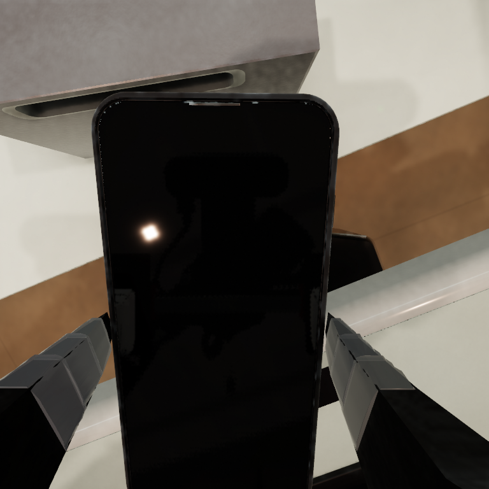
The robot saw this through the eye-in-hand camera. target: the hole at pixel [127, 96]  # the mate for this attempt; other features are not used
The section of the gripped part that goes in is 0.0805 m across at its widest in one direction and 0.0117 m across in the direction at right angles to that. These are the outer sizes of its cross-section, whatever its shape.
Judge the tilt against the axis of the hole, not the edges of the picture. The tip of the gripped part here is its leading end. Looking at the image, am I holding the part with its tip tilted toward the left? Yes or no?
No
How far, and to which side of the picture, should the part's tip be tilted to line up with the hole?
8° to the left
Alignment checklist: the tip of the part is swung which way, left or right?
right
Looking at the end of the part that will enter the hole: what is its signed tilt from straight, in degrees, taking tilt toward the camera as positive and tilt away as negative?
5°
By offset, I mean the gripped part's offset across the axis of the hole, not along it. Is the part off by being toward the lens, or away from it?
Toward the lens, 24 mm.
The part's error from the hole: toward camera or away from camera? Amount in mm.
Toward camera, 24 mm.
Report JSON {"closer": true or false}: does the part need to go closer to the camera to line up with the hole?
{"closer": false}
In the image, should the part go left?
Yes
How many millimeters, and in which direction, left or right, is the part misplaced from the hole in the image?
30 mm, right
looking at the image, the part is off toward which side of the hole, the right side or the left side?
the right side
